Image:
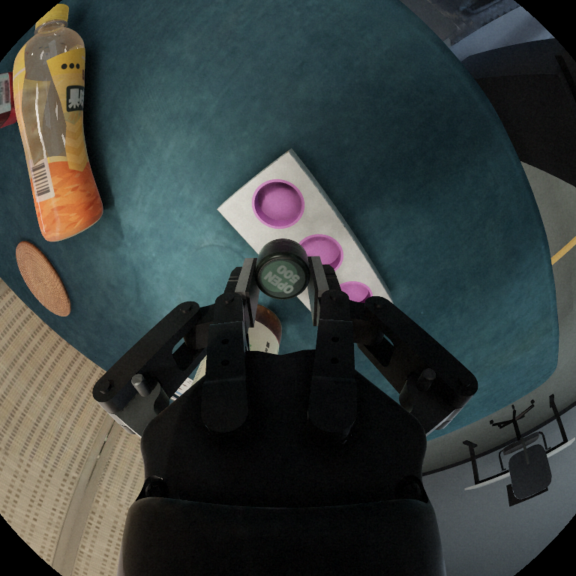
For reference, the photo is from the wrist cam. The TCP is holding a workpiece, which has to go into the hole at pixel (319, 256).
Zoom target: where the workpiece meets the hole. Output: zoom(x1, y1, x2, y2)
zoom(190, 150, 350, 310)
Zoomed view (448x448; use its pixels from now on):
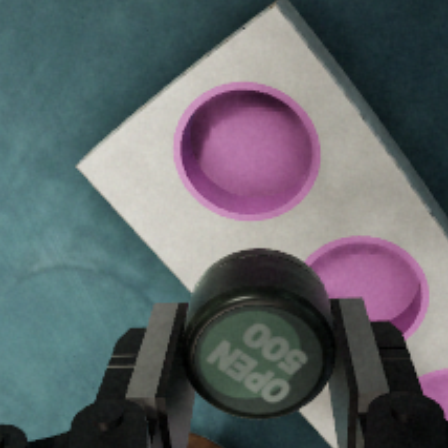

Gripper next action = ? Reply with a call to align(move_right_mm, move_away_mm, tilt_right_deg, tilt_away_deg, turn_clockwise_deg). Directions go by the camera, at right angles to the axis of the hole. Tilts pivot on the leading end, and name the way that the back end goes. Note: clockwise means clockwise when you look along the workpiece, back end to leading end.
align(23.1, 15.3, -7, 3, 0)

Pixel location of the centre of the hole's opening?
(361, 297)

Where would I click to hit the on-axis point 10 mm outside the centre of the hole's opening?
(360, 317)

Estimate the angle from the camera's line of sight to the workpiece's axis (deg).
29 degrees

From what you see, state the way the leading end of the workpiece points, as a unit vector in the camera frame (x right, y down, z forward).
[-0.01, -0.58, 0.82]

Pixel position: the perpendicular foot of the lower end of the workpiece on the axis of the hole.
(357, 384)

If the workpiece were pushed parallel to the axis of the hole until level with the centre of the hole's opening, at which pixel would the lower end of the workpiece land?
(280, 234)

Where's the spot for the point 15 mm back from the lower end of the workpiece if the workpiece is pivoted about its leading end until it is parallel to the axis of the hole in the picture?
(249, 353)

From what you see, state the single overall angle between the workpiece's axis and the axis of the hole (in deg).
8 degrees
